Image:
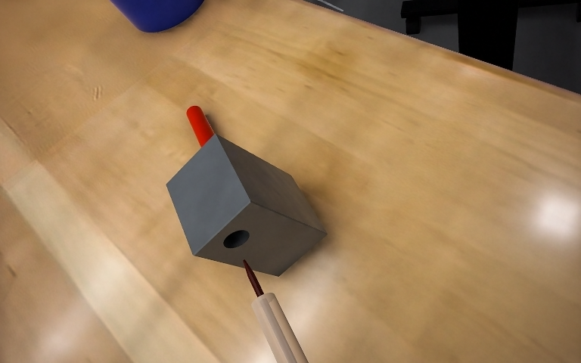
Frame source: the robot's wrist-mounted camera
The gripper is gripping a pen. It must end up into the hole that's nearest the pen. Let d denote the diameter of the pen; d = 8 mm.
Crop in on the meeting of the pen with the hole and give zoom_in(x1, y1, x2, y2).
zoom_in(170, 180, 330, 340)
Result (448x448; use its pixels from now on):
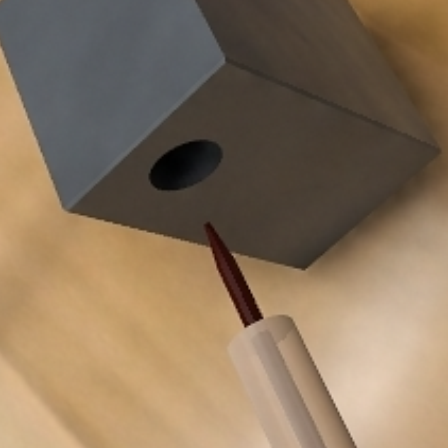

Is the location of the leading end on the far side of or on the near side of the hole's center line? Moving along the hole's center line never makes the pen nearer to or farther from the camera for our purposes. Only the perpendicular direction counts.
near side
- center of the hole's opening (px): [186, 165]
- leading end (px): [207, 224]
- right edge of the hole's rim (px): [221, 149]
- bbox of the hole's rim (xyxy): [149, 140, 222, 190]
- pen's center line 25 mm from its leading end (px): [294, 406]
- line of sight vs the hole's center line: 57°
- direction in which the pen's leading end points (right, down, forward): [-0.43, -0.69, 0.58]
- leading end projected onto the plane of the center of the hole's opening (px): [178, 162]
